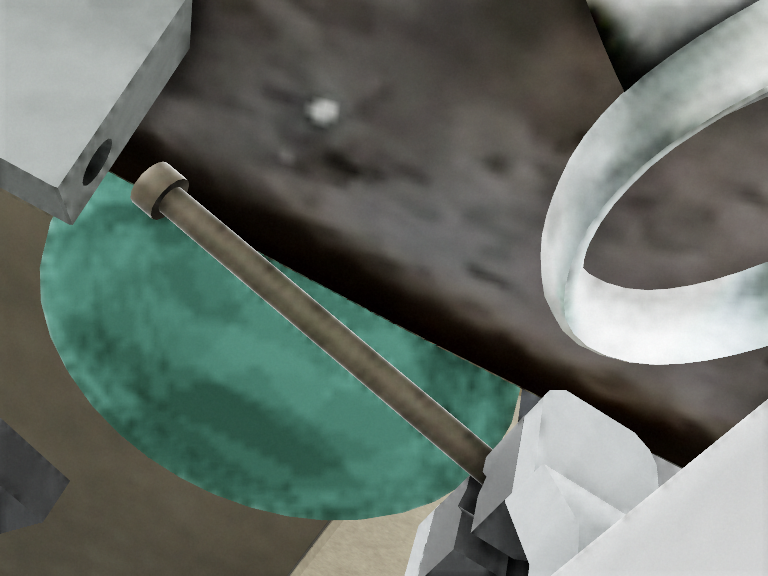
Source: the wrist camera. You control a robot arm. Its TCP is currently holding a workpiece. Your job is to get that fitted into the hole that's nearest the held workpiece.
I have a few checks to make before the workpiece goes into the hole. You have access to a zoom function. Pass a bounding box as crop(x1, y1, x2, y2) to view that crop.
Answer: crop(0, 0, 340, 340)
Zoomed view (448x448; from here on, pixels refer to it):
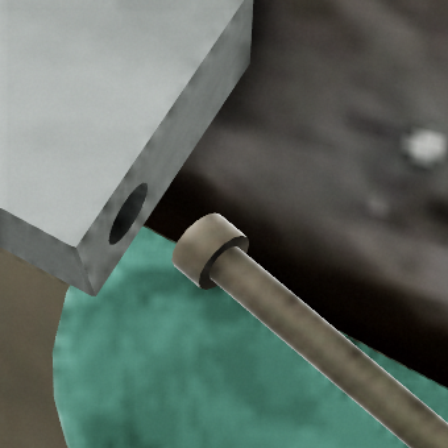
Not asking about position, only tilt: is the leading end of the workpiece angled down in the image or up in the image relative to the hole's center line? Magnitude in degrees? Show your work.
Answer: Leading end at (197,240)
30 mm back along its center line: (393,405)
If it were straight, that would be at (425,366)
The difference has a component of 48.6 px down in the image
At about 8.66 px/mm, that's 48.6 / 8.66 = 5.6 mm
Its back end leans asin(5.6 / 30) = 11° that way, so its leading end points up in the image
=> 11° up
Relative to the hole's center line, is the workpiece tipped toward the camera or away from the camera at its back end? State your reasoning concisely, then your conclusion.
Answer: If it were straight, the workpiece would be seen about 80° from end-on
It's seen about 66° from end-on
Its back end leans 80 - 66 = 14° toward the camera, so its leading end points away from the camera
=> Toward
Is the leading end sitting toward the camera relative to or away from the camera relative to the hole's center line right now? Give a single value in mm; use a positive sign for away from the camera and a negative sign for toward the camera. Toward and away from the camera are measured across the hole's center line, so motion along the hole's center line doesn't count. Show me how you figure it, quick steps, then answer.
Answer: Leading end at (197,240), hole at (128,213)
Gap along the axis ≈ 10.3 mm
Pushed straight in, it lands at (115,195)
Its miss has a component of 20.2 px toward the camera
Scale that way ≈ 2.25 px/mm
Offset = 20.2 / 2.25 = 9.0 mm
=> -9.0
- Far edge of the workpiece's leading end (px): (209,248)
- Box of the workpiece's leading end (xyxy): [172, 213, 222, 266]
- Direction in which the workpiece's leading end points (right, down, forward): [-0.77, -0.63, 0.12]
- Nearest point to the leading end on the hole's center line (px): (204,255)
